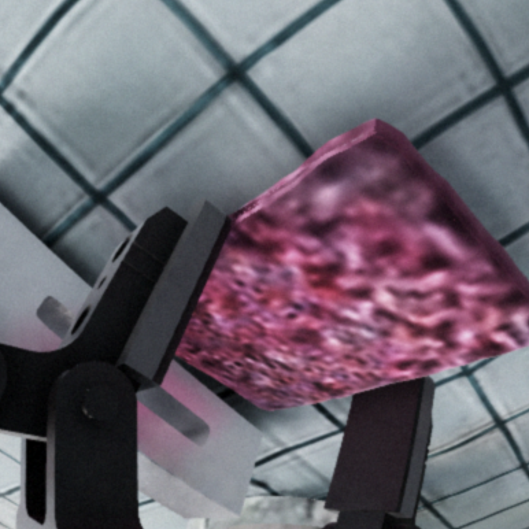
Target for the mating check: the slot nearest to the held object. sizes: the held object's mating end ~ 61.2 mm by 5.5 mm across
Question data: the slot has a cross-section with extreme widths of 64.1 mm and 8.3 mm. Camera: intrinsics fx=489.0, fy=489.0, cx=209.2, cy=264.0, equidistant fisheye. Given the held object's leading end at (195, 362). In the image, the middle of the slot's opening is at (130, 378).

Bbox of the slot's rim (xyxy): [36, 295, 209, 446]
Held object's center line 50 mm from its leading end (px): (315, 317)
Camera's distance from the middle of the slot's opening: 13.6 cm
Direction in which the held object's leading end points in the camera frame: [-0.55, 0.35, 0.76]
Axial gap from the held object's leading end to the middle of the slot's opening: 4.9 mm
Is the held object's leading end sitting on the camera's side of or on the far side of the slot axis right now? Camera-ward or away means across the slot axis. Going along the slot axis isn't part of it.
Far side
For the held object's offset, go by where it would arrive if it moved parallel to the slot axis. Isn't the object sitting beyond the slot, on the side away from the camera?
Yes
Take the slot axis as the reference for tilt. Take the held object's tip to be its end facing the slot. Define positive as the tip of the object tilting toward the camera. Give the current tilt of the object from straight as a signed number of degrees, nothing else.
-11
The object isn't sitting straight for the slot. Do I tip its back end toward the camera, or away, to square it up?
Away
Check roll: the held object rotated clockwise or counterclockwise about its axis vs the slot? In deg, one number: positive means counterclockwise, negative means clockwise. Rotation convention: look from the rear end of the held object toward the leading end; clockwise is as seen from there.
4
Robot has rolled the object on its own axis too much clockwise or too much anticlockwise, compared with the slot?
anticlockwise
